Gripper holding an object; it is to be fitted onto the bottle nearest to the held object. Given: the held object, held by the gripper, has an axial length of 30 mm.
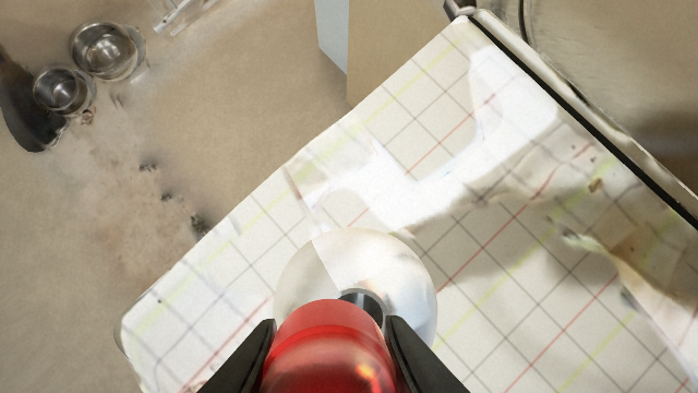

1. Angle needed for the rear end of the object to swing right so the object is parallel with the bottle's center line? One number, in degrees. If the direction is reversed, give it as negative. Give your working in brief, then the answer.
Leading end at [329, 353]
10 mm back along its center line: [328, 371]
If it were straight, that would be at [326, 363]
The difference has a component of 2.7 px right
At about 4.47 px/mm, that's 2.7 / 4.47 = 0.6 mm
Its rear end leans asin(0.6 / 10) = 3° that way, so its leading end points left
=> -3
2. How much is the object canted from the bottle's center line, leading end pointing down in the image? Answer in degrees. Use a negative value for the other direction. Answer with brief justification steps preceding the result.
Leading end at [329, 353]
10 mm back along its center line: [328, 371]
If it were straight, that would be at [326, 363]
The difference has a component of 8.0 px down in the image
At about 4.78 px/mm, that's 8.0 / 4.78 = 1.7 mm
Its rear end leans asin(1.7 / 10) = 10° that way, so its leading end points up in the image
=> -10
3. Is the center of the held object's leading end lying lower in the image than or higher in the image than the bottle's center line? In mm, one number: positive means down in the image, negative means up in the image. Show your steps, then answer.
Leading end at [329, 353], bottle at [355, 323]
Gap along the axis ≈ 24.8 mm
Pushed straight on, it lands at [334, 335]
Its miss has a component of 11.7 px down in the image
Scale that way ≈ 3.33 px/mm
Offset = 11.7 / 3.33 = 3.5 mm
=> 3.5
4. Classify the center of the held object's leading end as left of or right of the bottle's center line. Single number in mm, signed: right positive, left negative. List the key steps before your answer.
Leading end at [329, 353], bottle at [355, 323]
Gap along the axis ≈ 24.8 mm
Pushed straight on, it lands at [334, 335]
Its miss has a component of 21.5 px left
Scale that way ≈ 3.17 px/mm
Offset = 21.5 / 3.17 = 6.8 mm
=> -6.8
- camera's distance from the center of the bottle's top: 12.6 cm
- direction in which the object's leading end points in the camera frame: [-0.05, 0.02, 1.00]
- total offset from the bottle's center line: 7.6 mm
